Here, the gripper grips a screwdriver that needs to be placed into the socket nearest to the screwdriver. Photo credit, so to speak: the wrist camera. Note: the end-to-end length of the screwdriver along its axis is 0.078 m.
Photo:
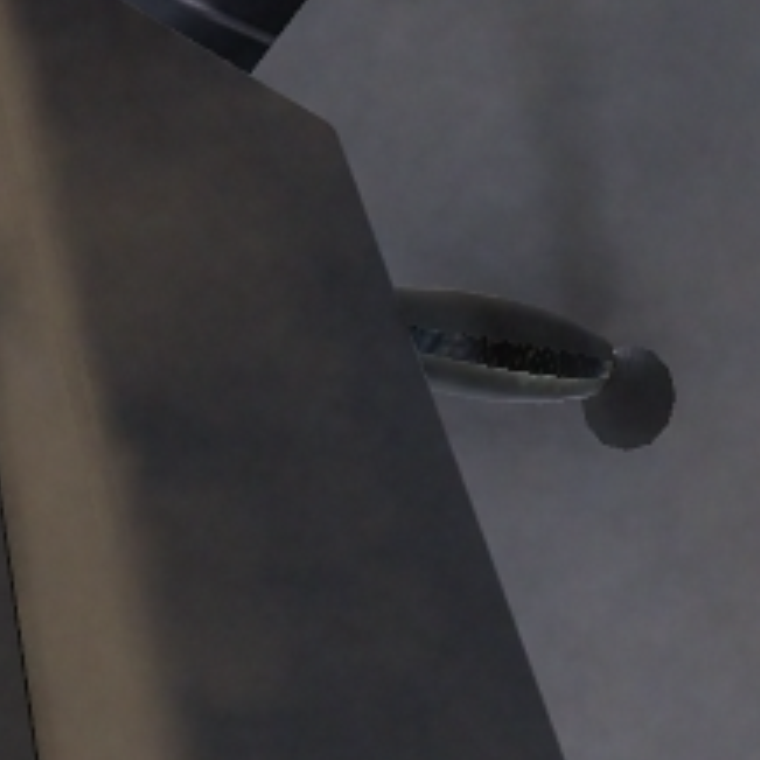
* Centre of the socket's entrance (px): (627, 397)
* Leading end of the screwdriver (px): (586, 364)
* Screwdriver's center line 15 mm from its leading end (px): (478, 343)
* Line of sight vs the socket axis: 29°
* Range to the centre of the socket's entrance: 13.8 cm
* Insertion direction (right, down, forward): [0.50, 0.13, 0.86]
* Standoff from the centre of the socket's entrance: 2 mm
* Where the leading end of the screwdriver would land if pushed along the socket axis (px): (598, 366)

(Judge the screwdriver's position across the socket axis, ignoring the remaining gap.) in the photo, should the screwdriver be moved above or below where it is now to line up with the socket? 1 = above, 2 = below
2

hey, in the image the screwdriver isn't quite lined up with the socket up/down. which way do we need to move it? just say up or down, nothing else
down

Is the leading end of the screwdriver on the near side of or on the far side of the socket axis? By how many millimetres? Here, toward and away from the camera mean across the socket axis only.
Far side, 3 mm
